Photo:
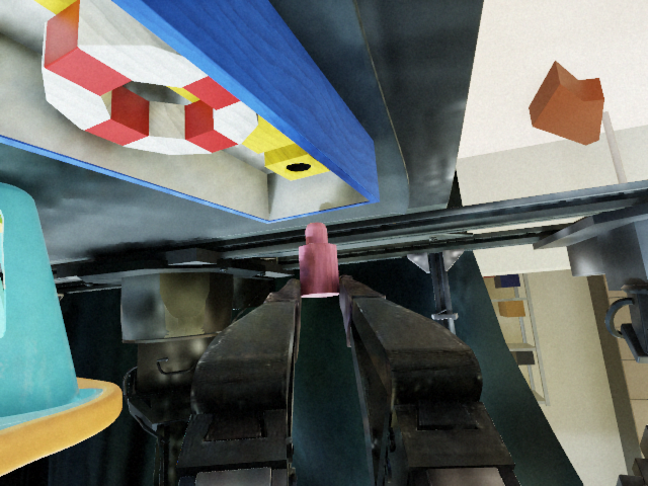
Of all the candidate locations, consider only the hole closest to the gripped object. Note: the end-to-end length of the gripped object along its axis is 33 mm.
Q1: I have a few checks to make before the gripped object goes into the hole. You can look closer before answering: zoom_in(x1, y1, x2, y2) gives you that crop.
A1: zoom_in(220, 150, 390, 320)
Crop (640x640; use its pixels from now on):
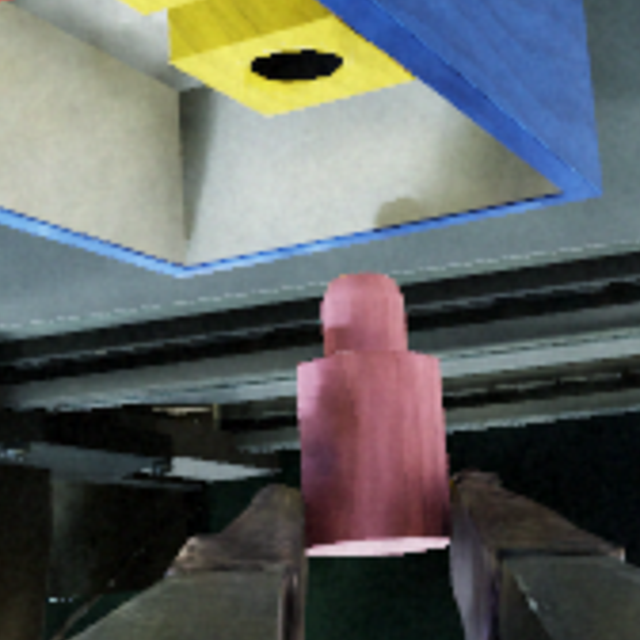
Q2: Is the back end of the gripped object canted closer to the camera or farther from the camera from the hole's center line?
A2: closer
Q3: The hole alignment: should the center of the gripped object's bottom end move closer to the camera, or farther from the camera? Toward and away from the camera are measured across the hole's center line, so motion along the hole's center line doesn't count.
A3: closer
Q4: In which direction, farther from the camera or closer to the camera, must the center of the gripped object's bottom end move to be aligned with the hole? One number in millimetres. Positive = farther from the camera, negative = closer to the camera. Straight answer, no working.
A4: -9
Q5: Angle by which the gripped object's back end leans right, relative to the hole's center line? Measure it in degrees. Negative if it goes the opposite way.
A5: -1
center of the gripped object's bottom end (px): [360, 281]
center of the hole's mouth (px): [297, 72]
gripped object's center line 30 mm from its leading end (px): [376, 522]
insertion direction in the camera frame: [-0.07, -0.98, 0.17]
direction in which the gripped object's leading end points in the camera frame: [-0.07, -0.97, 0.25]
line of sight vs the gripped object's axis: 73 degrees
